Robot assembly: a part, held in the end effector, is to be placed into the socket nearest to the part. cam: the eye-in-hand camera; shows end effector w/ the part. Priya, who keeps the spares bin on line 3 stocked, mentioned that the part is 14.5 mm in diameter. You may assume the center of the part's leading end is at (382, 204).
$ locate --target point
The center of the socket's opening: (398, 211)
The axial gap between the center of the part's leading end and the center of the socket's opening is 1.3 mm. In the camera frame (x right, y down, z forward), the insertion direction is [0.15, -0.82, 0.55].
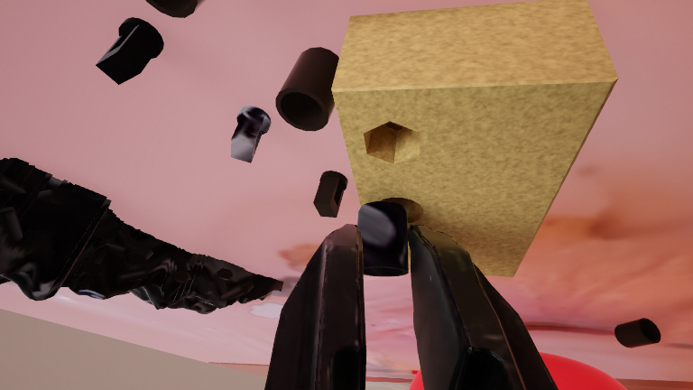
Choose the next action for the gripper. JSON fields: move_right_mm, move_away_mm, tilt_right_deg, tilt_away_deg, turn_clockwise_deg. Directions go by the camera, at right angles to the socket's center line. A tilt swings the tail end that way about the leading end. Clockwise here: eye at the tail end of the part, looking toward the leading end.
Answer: {"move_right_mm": 5.1, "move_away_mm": 4.8, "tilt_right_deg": -5, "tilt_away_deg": -12, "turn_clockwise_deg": 0}
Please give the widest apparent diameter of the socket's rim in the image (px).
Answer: 50 px
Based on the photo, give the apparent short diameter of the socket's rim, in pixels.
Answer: 26 px
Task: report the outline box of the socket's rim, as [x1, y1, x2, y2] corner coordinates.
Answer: [373, 197, 423, 223]
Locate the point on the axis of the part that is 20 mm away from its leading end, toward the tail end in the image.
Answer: (381, 272)
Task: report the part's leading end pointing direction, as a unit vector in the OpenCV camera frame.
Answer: [0.04, -0.92, 0.38]
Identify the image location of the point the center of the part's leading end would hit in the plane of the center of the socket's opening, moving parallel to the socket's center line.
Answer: (382, 201)
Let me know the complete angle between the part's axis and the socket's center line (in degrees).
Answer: 12.7°
